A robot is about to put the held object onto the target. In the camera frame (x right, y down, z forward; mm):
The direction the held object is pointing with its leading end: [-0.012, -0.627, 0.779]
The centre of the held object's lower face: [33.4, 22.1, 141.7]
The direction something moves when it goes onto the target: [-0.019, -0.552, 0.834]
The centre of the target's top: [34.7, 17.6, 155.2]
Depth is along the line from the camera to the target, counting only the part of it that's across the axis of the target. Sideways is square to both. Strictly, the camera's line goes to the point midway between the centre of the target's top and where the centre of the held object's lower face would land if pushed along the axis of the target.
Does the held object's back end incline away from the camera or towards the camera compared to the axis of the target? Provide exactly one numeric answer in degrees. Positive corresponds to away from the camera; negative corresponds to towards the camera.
4.9
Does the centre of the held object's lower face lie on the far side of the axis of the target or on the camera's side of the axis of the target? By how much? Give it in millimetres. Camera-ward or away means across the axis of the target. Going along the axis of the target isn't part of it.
Camera's side, 4.0 mm
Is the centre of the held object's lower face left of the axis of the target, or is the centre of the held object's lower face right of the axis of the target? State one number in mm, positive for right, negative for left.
-0.2
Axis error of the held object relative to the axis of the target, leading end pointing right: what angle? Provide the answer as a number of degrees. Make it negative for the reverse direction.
2.2
